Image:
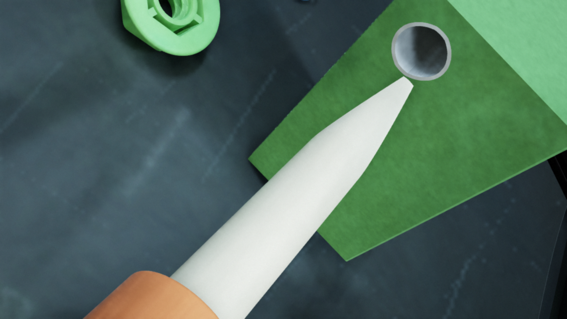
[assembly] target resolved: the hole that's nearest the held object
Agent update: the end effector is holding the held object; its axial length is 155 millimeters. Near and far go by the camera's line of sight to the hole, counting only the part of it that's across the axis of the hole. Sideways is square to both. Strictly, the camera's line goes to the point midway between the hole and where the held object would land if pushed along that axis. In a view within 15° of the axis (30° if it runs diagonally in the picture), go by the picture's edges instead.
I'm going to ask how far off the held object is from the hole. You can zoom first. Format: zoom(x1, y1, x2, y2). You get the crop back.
zoom(230, 0, 490, 260)
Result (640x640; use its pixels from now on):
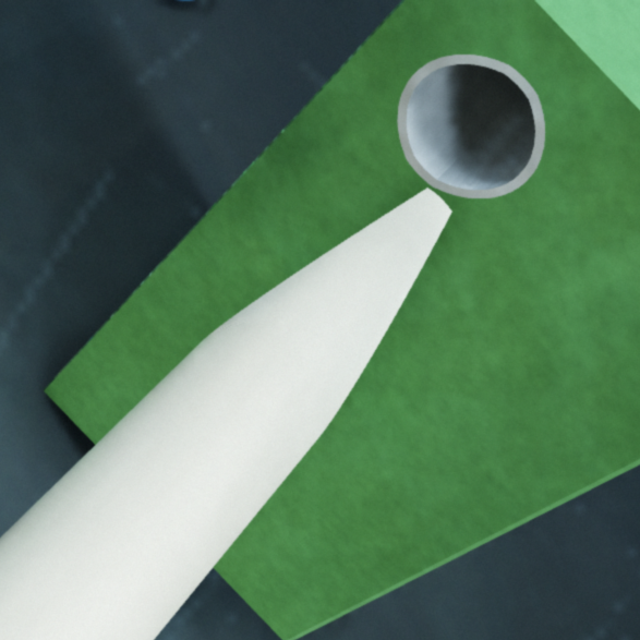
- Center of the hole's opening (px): [468, 128]
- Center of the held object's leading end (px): [399, 237]
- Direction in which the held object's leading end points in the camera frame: [0.53, -0.50, 0.68]
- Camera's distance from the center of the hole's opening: 13.9 cm
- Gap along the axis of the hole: 13.3 mm
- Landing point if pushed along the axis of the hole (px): [457, 175]
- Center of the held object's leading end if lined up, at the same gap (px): [409, 189]

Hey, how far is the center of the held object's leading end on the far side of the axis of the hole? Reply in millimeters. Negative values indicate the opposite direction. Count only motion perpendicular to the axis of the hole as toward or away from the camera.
5.0

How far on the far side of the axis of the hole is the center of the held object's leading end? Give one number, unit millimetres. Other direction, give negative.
5.0

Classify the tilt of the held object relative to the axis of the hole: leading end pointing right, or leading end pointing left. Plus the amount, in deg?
0°

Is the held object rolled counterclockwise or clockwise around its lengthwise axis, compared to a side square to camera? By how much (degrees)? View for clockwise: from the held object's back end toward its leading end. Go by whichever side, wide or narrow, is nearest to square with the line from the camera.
Clockwise, 3°

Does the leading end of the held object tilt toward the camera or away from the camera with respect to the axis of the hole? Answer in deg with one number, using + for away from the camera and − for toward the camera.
6

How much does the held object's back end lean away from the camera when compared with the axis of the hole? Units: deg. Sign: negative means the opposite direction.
-6
